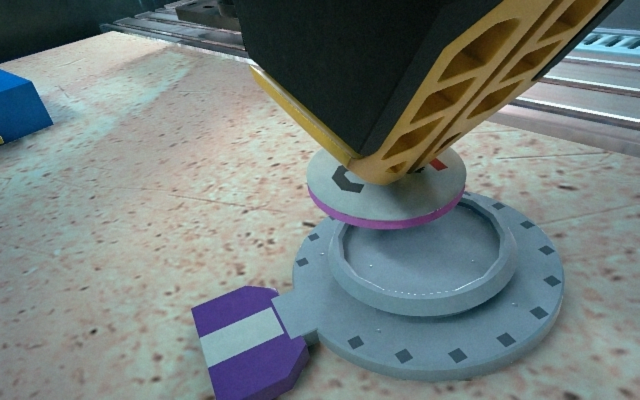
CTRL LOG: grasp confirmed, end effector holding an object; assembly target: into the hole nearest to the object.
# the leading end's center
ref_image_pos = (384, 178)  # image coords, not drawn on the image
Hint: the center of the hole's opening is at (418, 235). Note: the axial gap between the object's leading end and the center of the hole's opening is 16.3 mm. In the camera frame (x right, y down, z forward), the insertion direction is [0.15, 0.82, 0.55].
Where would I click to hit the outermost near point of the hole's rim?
(424, 293)
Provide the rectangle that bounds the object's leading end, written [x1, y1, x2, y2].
[308, 139, 464, 230]
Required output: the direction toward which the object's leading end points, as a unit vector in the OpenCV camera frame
[0.08, 0.79, 0.61]
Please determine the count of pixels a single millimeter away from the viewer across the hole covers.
2.4
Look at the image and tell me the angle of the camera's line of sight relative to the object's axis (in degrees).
54
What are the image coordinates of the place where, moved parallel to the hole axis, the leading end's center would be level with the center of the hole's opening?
(389, 228)
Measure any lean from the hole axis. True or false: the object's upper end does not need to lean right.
true
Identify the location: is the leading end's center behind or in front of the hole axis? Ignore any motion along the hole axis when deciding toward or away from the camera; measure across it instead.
Behind
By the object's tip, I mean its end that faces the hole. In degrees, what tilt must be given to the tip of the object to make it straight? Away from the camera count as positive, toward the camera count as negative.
-4°
